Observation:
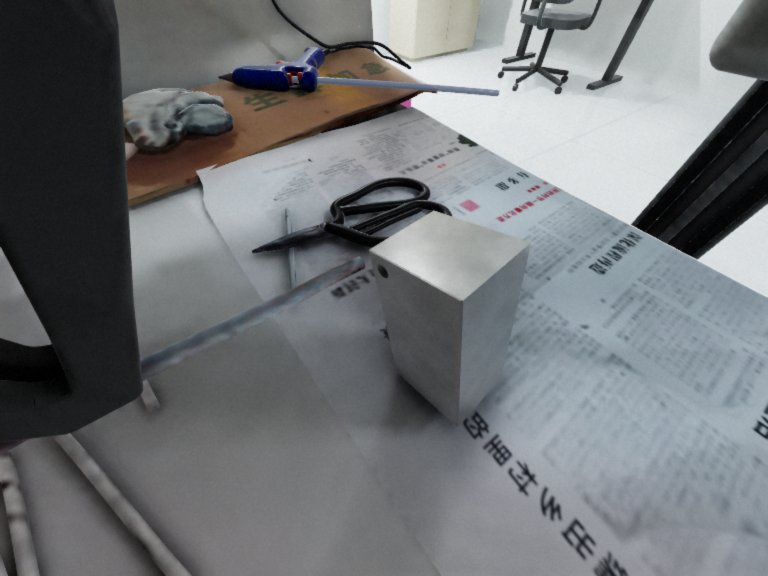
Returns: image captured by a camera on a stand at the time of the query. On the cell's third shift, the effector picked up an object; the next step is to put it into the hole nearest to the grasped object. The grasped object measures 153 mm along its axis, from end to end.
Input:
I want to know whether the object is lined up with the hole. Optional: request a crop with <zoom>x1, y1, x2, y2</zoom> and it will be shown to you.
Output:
<zoom>290, 200, 420, 330</zoom>
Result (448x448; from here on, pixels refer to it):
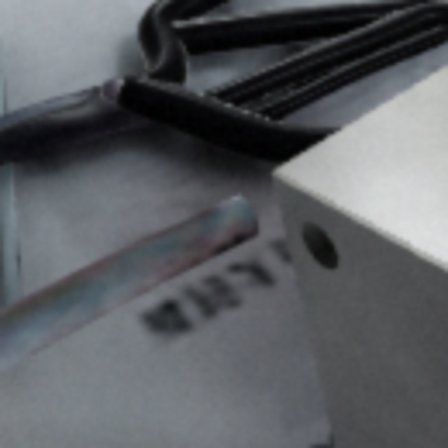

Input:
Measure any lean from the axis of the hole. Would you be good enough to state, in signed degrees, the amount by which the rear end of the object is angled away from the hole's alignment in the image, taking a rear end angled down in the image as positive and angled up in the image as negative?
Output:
-4°

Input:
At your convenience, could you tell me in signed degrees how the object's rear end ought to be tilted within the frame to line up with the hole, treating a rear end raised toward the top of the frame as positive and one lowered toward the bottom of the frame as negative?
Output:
-4°

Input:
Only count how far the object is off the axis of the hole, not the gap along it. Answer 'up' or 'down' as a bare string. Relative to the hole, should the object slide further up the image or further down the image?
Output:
down

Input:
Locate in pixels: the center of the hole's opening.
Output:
[319, 246]

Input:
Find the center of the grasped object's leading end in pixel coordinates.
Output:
[247, 216]

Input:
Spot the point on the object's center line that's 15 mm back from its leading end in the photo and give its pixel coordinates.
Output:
[121, 279]

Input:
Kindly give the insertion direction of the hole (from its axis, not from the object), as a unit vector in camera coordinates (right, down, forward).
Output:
[0.75, -0.52, 0.41]

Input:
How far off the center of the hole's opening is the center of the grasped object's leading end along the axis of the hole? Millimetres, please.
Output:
5.7 mm

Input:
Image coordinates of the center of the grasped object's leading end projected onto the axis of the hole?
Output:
[278, 273]

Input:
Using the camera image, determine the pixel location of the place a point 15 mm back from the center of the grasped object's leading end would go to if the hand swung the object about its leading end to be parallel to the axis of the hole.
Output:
[125, 291]
